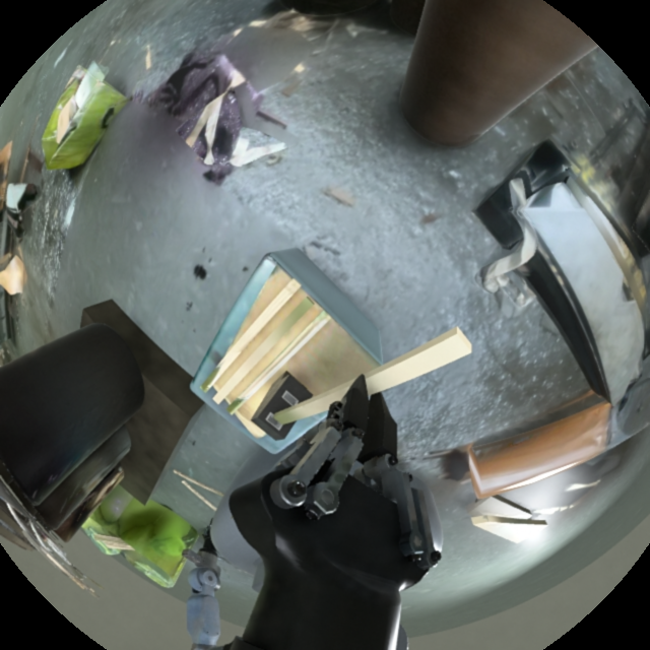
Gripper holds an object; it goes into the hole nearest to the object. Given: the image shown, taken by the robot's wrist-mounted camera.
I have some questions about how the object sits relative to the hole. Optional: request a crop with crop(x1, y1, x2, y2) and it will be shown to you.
crop(230, 360, 340, 470)
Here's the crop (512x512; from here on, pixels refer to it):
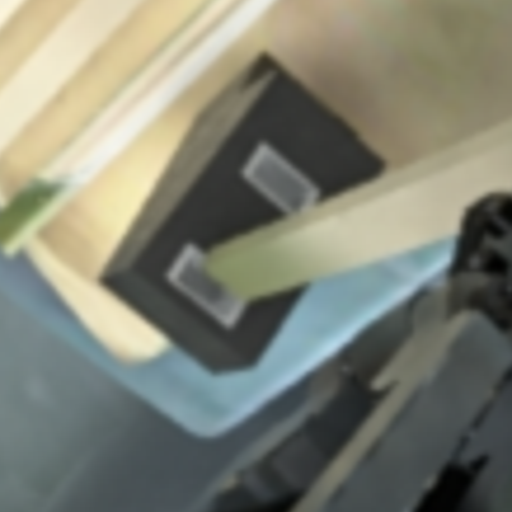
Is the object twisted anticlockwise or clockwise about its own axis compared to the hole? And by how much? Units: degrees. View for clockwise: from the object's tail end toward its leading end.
anticlockwise, 1.5°
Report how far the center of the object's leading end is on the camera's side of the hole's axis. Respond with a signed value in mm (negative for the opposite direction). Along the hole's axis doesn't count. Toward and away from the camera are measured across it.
-2
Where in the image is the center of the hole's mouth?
(209, 285)
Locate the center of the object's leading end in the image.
(226, 275)
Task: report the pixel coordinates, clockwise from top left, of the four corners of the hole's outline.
(193, 251), (244, 293), (226, 319), (174, 277)
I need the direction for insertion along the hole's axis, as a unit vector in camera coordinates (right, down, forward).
[-0.53, 0.43, 0.73]
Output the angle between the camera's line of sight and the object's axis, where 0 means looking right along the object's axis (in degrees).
23.9°
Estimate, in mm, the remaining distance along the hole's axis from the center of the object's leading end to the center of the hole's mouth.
Can't tell exactly from this far: probably 0 to 33 mm. A closer look would help.
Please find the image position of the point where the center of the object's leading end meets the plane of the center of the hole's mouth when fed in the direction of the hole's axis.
(213, 280)
